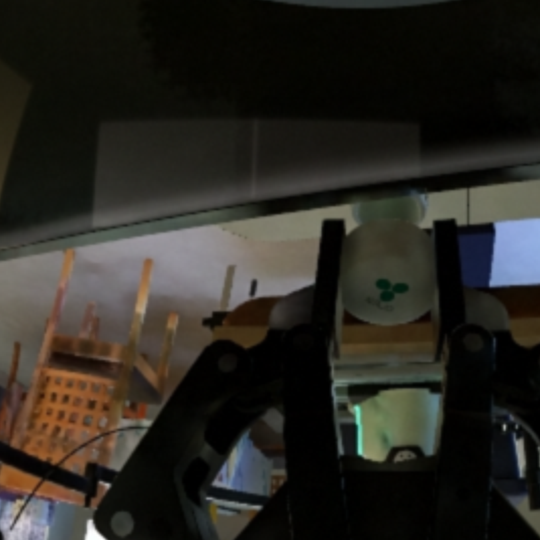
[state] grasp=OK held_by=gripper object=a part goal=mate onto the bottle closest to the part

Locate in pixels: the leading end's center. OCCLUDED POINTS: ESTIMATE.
(387, 253)
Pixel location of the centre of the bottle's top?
(388, 213)
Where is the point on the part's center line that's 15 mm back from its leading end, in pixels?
(388, 288)
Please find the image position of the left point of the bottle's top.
(350, 213)
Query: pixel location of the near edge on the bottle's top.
(388, 187)
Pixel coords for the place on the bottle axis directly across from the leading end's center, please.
(389, 254)
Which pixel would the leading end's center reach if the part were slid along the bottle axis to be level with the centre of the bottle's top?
(387, 212)
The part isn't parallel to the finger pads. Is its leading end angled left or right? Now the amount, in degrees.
0°
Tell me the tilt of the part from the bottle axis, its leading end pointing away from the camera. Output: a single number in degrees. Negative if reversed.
13
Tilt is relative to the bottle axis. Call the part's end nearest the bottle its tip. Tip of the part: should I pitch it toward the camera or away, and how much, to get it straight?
Toward, 13°
